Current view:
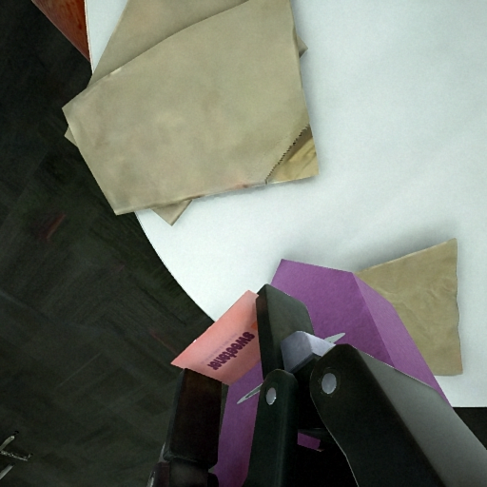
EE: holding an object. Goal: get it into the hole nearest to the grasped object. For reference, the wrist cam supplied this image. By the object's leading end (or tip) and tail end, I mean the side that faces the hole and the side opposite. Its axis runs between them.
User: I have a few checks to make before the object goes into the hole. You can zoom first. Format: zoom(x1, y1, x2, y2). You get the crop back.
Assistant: zoom(160, 220, 400, 460)
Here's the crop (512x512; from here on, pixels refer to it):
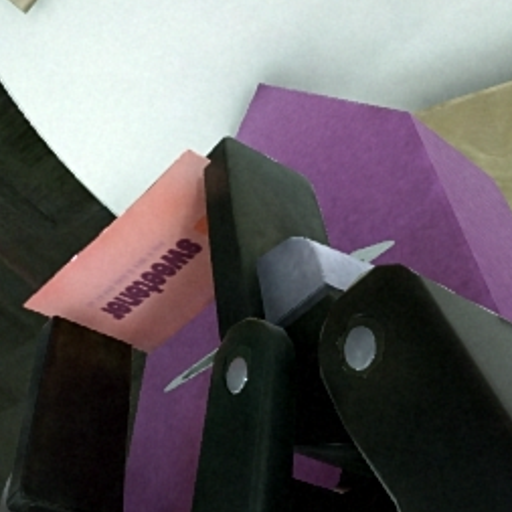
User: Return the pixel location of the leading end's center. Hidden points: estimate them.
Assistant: (224, 293)
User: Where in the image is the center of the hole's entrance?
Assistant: (262, 325)
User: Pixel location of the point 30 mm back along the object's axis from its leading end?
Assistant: (109, 243)
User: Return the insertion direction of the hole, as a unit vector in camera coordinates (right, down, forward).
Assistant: [0.79, 0.58, 0.19]
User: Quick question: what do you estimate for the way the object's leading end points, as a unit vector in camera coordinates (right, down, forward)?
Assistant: [0.82, 0.48, 0.31]
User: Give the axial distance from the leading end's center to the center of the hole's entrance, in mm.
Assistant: 15.0 mm
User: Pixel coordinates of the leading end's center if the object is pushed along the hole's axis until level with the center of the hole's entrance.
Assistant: (274, 326)
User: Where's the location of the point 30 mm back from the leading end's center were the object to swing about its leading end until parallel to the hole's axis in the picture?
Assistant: (115, 223)
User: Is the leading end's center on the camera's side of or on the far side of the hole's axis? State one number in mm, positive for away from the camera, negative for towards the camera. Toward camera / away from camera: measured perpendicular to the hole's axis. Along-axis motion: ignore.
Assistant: -4.5
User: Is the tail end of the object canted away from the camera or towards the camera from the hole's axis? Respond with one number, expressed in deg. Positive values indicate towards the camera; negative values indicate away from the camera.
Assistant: 5
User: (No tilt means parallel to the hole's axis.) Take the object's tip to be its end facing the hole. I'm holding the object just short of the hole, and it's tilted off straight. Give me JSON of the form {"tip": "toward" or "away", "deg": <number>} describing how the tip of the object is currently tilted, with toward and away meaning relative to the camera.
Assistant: {"tip": "away", "deg": 5}
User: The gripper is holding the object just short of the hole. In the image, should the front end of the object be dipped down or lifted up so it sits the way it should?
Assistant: down
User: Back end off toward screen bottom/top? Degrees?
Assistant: Toward screen bottom, 8°
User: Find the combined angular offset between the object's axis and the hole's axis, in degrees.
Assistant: 9 degrees
